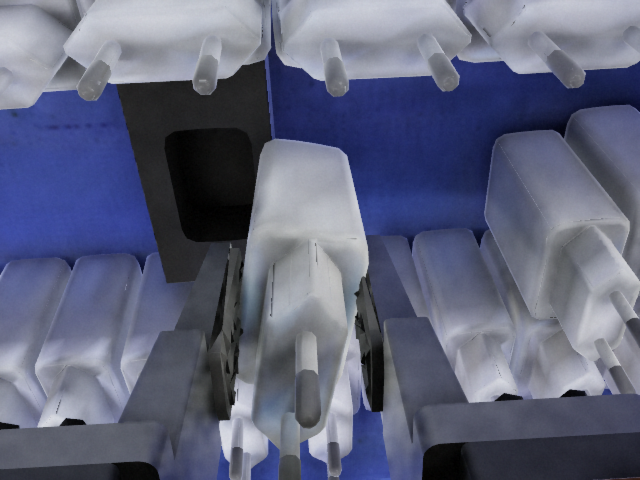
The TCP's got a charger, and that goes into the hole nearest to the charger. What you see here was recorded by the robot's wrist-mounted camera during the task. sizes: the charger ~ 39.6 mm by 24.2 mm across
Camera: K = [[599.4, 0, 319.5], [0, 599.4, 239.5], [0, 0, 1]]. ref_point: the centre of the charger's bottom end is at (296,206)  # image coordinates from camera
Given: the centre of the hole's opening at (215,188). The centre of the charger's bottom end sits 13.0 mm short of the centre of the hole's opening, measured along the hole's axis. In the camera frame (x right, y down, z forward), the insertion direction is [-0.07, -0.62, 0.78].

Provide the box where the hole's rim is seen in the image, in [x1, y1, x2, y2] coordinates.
[160, 126, 262, 243]

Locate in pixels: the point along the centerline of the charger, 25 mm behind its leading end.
(296,249)

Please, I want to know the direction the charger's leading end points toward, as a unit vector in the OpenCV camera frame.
[-0.04, -0.47, 0.88]

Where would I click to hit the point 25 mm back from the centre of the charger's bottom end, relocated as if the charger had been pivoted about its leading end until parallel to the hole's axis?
(300,263)

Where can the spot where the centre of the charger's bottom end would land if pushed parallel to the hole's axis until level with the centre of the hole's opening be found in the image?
(294,182)

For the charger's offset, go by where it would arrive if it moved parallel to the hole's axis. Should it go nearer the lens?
No

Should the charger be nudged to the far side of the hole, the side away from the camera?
Yes

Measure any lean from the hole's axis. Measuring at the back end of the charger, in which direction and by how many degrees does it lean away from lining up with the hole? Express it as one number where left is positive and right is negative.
+2.6°

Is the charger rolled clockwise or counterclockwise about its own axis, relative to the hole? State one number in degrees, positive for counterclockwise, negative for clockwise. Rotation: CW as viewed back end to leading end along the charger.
-12.0

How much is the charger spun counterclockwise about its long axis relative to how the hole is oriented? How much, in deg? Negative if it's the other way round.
-12.0

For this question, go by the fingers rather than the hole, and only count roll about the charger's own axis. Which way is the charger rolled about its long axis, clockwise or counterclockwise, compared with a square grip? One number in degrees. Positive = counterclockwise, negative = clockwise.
-12.0

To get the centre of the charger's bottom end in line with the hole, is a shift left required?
Yes

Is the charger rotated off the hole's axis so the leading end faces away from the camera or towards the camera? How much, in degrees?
10.1 degrees away

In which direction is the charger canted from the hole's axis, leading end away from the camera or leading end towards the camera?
Away
